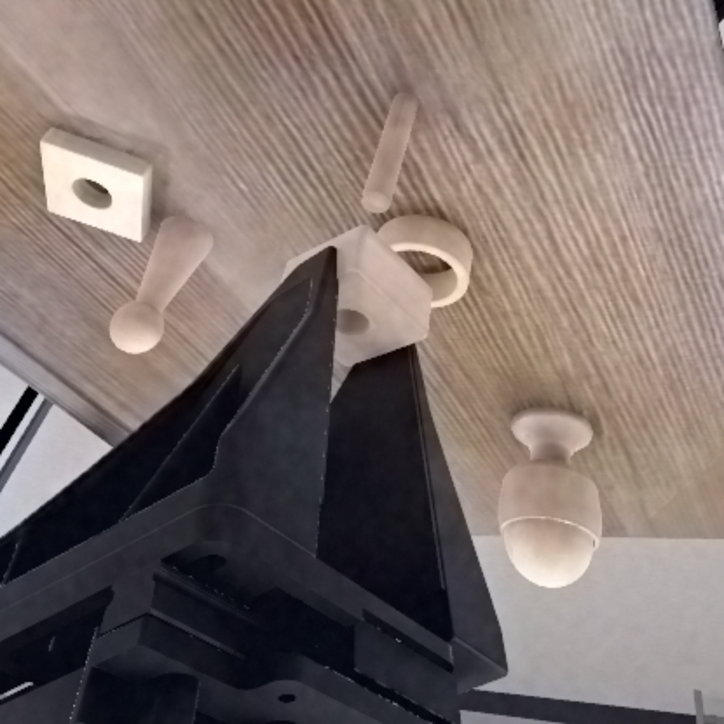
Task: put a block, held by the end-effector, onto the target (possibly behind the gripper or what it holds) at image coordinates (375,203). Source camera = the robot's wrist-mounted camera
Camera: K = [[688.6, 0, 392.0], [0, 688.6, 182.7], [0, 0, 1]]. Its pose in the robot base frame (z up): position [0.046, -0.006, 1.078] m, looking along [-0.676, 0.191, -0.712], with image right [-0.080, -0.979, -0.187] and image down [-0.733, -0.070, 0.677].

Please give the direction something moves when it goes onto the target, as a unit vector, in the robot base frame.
[0.00, 0.00, -1.00]

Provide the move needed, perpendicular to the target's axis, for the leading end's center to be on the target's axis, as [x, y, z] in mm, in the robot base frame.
[2.7, 1.0, 0.0]

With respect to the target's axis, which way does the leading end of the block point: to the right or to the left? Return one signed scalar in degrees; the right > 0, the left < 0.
-3

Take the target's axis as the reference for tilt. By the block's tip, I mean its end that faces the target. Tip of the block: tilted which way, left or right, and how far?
3° to the left

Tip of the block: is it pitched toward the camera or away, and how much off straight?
Away, 3°

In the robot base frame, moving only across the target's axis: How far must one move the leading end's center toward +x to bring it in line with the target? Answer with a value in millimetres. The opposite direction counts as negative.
3

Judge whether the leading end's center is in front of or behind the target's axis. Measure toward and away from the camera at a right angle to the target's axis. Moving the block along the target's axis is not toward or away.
Behind

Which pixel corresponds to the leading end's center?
(360, 276)

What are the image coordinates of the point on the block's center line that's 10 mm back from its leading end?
(354, 305)

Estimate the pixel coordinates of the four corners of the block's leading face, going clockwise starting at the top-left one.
(284, 261), (365, 222), (436, 291), (356, 323)

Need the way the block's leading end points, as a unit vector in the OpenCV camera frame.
[0.13, -0.65, 0.75]

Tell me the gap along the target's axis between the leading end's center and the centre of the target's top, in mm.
25

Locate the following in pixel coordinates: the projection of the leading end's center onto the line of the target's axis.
(355, 269)

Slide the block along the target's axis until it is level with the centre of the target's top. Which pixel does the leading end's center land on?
(379, 210)
